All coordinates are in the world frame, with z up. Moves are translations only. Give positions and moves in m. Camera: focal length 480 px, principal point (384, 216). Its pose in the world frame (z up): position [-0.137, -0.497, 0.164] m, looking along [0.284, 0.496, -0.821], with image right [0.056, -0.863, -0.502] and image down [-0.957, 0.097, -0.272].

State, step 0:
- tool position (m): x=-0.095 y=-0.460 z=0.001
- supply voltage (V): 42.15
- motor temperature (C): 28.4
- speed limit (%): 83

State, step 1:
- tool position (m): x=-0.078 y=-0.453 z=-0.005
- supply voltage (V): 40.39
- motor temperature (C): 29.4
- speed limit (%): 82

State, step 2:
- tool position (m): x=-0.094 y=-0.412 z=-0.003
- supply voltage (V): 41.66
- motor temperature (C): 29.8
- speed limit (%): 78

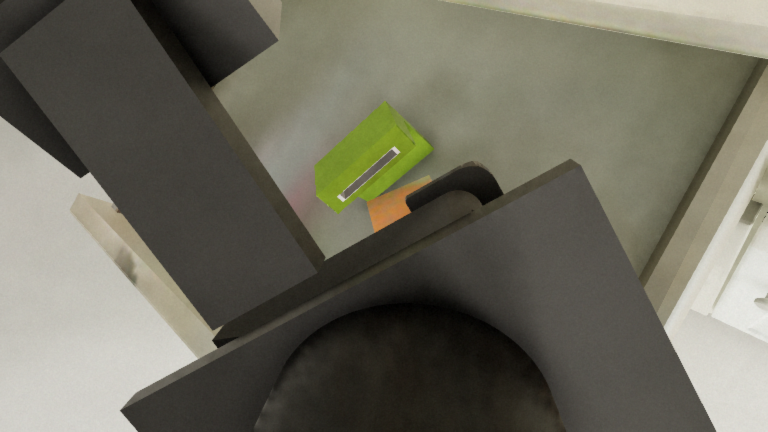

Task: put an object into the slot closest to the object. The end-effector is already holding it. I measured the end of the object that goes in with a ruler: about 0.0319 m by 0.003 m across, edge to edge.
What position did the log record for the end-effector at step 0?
x=-0.095 y=-0.460 z=0.001

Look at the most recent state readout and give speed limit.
78%
